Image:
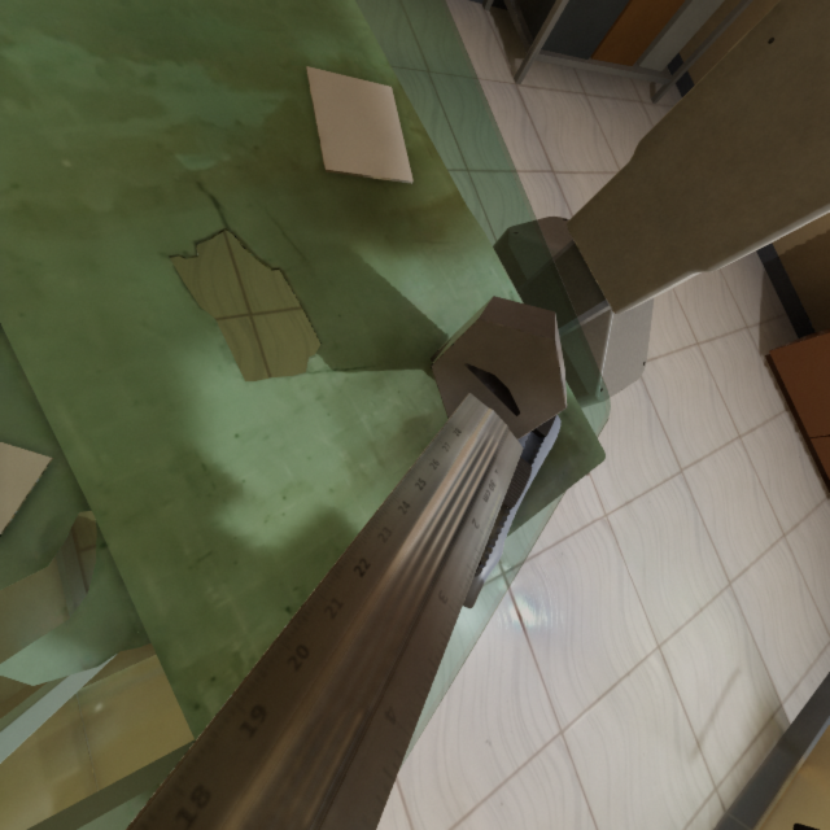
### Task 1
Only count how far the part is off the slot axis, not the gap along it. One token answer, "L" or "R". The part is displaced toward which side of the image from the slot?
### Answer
R
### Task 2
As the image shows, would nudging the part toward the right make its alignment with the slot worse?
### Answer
Yes
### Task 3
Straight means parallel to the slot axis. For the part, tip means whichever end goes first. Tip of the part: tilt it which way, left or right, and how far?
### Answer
7° to the left
